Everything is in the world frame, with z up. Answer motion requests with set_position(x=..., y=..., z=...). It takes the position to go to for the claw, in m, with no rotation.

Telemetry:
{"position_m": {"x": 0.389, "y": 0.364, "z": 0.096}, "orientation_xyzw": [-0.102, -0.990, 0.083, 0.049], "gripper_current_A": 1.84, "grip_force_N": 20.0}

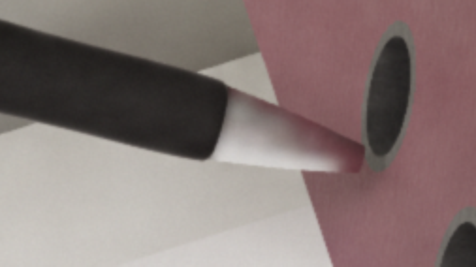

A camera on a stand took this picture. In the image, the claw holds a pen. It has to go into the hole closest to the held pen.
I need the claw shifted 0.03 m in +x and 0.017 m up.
set_position(x=0.419, y=0.364, z=0.113)
